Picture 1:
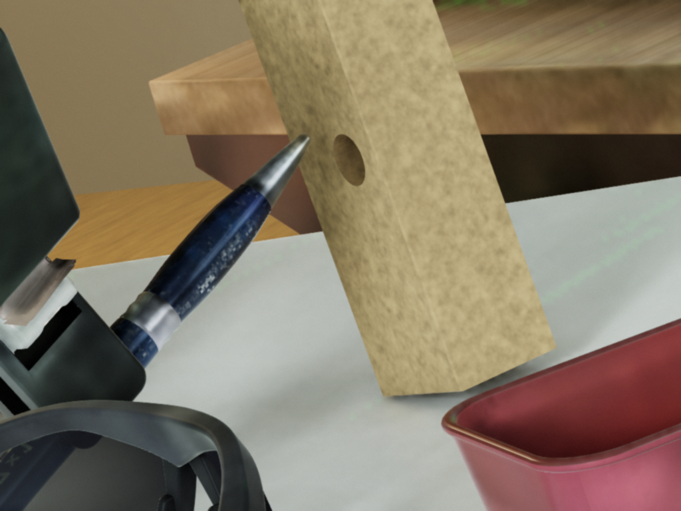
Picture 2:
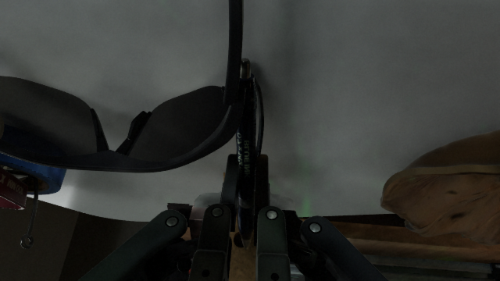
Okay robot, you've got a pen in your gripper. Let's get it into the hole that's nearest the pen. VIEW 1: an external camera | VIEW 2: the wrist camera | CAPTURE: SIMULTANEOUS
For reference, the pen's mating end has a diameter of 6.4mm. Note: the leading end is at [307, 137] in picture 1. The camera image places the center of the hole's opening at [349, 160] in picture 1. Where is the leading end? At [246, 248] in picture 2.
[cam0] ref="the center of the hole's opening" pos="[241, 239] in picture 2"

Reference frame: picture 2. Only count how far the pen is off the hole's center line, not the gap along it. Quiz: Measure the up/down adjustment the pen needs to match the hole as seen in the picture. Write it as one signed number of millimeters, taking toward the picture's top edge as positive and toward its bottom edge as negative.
+7.5 mm
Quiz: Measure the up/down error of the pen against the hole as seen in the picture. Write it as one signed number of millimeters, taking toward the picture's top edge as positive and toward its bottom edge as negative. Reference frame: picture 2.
-7.5 mm
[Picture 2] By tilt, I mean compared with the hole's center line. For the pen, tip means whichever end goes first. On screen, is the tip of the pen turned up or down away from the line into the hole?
down
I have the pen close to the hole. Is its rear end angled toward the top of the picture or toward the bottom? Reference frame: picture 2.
Top
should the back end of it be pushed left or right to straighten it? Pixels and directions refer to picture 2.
right
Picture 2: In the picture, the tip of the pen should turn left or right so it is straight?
left
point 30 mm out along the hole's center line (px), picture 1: [232, 207]
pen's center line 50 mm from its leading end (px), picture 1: [165, 303]
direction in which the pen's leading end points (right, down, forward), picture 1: [0.58, -0.71, 0.40]
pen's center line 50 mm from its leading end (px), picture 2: [246, 203]
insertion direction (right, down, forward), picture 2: [-0.07, 0.45, 0.89]
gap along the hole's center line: 6.1 mm
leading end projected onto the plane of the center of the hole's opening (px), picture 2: [246, 250]
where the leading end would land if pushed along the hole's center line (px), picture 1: [330, 128]
